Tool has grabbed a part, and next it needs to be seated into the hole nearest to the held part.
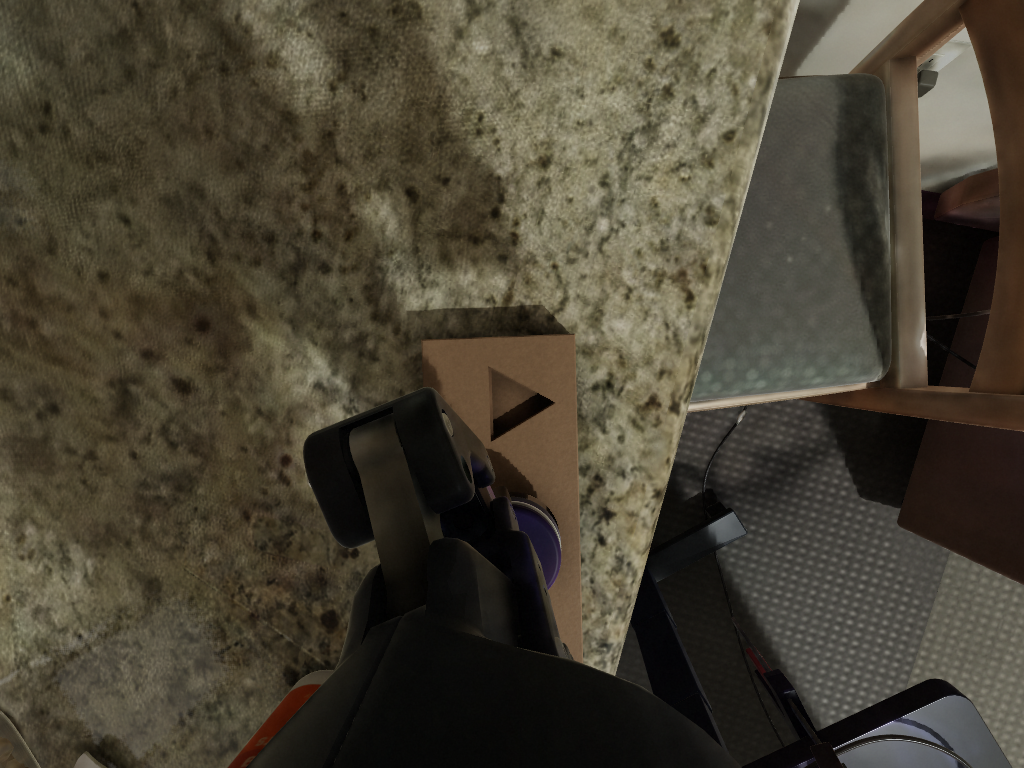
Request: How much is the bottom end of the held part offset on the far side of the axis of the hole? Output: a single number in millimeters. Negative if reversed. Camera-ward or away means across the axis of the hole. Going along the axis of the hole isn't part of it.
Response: -2.9
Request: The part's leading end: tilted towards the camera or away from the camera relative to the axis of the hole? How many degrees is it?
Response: 1 degree away
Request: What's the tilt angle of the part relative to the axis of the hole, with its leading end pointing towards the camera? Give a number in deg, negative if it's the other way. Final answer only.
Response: -1
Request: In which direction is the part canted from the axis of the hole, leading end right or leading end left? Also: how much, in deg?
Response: 0 degrees
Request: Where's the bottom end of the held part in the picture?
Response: (514, 542)
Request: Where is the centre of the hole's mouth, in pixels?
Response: (515, 535)
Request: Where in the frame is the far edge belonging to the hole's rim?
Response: (505, 576)
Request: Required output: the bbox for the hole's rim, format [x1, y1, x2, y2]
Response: [472, 492, 559, 578]
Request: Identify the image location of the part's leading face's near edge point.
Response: (525, 498)
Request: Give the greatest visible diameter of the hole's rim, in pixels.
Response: 88
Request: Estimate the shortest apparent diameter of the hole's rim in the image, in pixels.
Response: 84
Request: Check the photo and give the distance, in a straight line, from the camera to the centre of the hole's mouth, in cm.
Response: 20.8 cm
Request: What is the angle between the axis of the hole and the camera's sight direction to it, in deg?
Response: 23
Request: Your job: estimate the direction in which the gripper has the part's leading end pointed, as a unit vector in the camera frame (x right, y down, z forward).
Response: [0.10, -0.03, 0.99]
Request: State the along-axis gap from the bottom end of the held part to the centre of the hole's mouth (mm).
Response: 14.2
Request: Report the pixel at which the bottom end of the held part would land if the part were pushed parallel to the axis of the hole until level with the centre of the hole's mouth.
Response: (517, 529)
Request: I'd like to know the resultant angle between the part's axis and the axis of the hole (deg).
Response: 1
